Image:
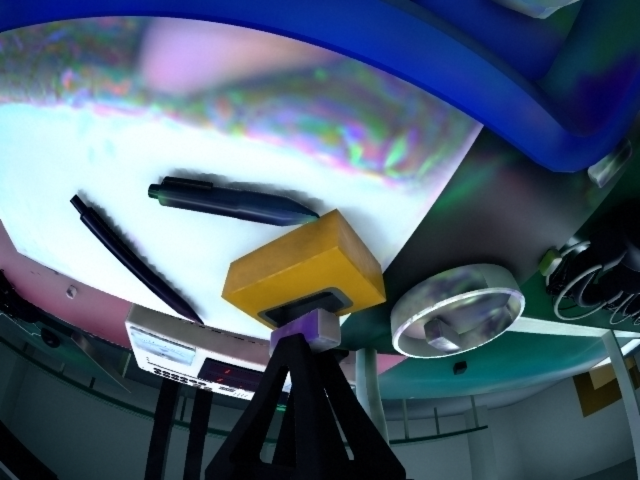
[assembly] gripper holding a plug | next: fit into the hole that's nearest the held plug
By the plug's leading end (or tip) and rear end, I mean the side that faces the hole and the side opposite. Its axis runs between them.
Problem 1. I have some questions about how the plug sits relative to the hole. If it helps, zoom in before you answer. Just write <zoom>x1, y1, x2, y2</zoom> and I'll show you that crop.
<zoom>240, 260, 390, 410</zoom>
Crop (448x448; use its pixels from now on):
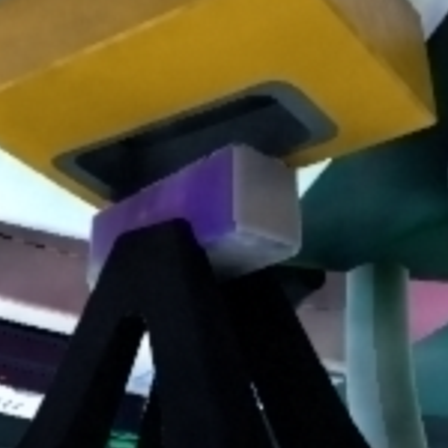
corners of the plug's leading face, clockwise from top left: (89, 209), (237, 133), (299, 162), (150, 231)
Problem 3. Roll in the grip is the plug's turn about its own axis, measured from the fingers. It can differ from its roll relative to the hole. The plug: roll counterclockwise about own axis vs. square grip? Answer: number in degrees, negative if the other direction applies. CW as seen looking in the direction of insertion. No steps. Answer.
7
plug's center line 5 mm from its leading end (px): (188, 215)
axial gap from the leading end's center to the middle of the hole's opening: 2 mm
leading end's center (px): (188, 188)
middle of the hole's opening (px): (188, 150)
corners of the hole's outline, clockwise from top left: (66, 158), (264, 89), (319, 138), (127, 198)
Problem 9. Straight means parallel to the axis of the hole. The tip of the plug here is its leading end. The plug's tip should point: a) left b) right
b
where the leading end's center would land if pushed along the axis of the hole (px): (189, 176)
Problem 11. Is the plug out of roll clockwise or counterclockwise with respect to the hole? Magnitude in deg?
counterclockwise, 11 deg
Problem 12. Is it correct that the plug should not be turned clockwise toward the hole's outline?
No
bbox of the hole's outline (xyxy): [66, 89, 319, 198]
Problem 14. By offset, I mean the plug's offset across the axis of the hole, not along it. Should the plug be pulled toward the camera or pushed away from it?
pulled
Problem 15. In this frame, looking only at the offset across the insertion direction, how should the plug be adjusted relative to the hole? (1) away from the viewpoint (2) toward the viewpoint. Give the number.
2
